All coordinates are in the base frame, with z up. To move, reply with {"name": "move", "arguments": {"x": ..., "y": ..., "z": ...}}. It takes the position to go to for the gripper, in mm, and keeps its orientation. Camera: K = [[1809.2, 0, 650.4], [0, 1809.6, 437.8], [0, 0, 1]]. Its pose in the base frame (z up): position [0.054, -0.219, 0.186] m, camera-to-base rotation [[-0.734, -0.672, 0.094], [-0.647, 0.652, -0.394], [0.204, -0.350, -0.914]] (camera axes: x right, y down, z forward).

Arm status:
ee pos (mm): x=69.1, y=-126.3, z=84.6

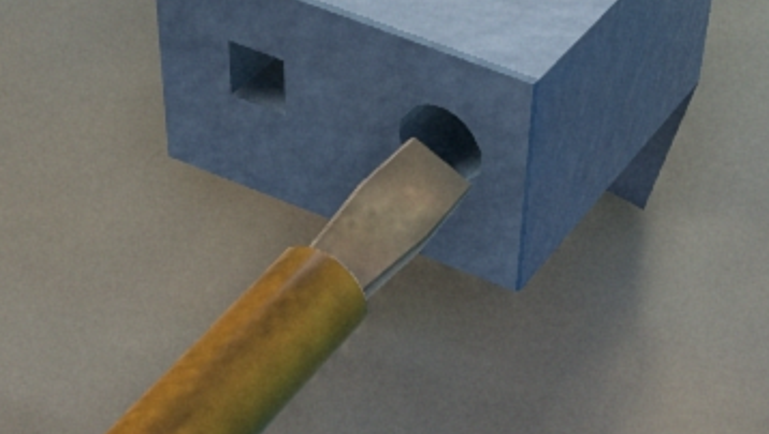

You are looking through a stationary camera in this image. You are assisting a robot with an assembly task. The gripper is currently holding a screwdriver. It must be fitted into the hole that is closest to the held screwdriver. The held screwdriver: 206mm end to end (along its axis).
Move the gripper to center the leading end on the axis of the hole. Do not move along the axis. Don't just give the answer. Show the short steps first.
Now at x=69.1, y=-126.3, z=84.6
Move by x=1.7, y=1.4, z=-3.0
x: 69.1 + 1.7 = 70.8
y: -126.3 + 1.4 = -124.9
z: 84.6 - 3.0 = 81.6
=> {"name": "move", "arguments": {"x": 70.8, "y": -124.9, "z": 81.6}}
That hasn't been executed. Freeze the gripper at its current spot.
{"name": "move", "arguments": {"x": 69.1, "y": -126.3, "z": 84.6}}
